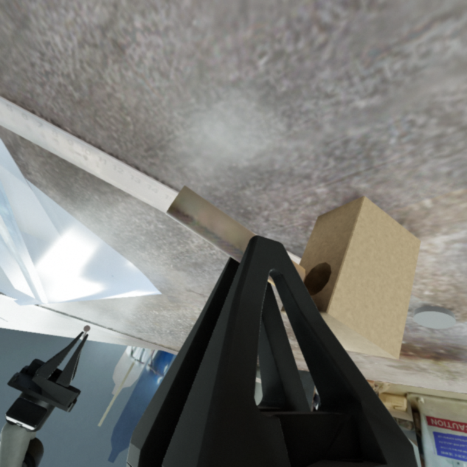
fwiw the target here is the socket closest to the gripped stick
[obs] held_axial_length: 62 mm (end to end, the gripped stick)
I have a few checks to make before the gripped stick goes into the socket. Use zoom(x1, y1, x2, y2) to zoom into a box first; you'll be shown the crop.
zoom(190, 210, 370, 390)
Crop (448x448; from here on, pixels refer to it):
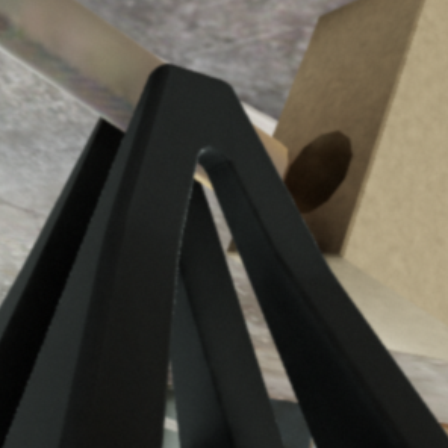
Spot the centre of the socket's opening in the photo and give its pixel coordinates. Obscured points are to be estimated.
(315, 172)
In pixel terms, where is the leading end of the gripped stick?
(260, 175)
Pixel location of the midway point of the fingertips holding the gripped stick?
(166, 91)
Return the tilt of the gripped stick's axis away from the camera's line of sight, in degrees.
62 deg
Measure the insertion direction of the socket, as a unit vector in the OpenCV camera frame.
[0.81, 0.54, 0.21]
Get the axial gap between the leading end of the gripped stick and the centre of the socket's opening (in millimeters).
5 mm
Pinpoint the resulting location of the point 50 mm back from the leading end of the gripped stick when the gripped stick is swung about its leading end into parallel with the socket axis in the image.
(25, 19)
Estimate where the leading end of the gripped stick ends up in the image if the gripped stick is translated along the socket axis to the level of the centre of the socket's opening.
(282, 190)
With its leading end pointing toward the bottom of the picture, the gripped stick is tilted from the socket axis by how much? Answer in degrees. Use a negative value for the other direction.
0
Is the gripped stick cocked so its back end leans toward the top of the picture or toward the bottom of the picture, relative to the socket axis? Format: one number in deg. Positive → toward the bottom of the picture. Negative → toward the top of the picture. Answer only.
0
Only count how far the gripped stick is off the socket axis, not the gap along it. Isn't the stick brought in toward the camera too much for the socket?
No
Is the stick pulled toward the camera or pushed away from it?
pushed
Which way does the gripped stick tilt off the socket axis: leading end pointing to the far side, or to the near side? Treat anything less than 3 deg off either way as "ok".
ok
